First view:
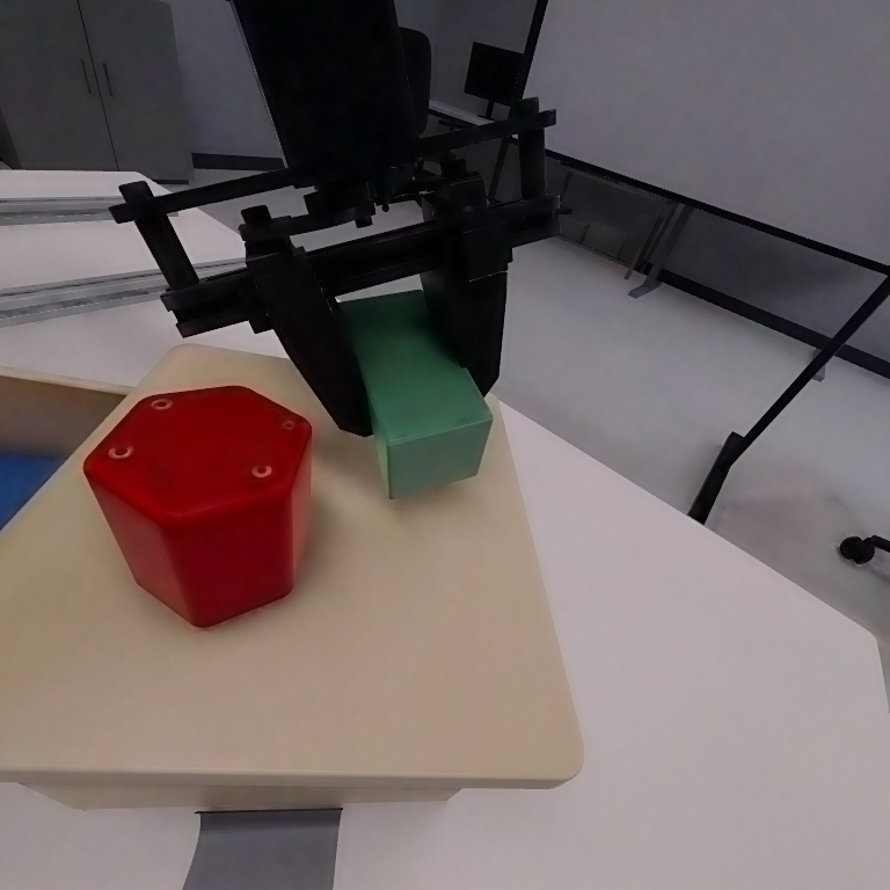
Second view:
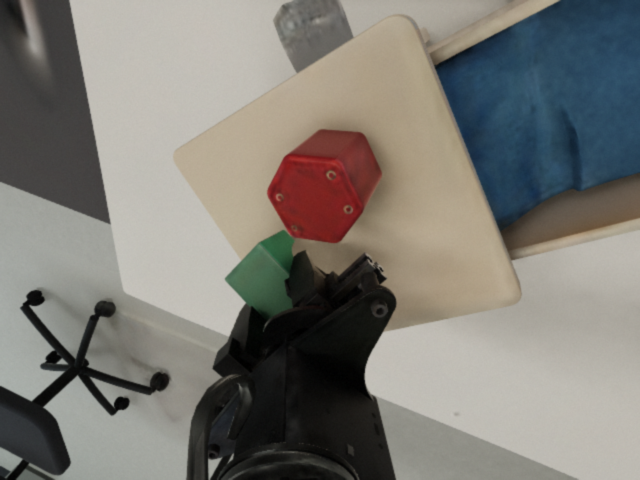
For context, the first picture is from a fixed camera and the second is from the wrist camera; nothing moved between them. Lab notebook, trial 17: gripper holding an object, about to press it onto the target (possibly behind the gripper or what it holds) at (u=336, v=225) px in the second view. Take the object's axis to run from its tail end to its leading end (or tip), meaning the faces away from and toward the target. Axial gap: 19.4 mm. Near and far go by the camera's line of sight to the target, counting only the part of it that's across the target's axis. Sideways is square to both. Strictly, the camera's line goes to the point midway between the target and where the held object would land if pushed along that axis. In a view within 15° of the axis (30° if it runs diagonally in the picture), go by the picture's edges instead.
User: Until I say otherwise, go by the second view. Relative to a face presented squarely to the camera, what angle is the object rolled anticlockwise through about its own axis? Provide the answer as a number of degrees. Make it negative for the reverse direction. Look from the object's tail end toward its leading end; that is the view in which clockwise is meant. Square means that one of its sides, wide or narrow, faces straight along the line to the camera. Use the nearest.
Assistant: -4
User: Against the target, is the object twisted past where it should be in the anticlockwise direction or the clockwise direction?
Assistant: anticlockwise
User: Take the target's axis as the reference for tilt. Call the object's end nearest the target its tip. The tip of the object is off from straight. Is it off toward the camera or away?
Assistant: away
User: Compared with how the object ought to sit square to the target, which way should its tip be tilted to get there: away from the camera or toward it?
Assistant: Toward it
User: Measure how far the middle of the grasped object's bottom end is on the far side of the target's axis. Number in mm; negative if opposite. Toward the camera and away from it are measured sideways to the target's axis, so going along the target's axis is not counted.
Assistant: 31.5
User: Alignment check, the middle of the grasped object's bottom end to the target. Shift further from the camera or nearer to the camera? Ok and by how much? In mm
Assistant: Nearer, 31.5 mm
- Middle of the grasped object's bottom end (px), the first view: (405, 418)
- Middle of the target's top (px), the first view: (319, 487)
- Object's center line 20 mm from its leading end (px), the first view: (405, 377)
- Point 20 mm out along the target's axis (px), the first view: (321, 443)
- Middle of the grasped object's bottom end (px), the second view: (304, 284)
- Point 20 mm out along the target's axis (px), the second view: (325, 243)
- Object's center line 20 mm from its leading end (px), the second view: (291, 298)
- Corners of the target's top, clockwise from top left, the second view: (167, 154), (406, 2), (528, 306), (298, 349)
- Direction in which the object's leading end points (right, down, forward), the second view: [0.29, -0.24, 0.93]
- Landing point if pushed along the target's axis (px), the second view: (315, 265)
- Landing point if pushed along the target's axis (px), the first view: (397, 458)
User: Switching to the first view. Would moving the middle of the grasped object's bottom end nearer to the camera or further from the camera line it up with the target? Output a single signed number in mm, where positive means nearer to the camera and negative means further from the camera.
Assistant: 18.4
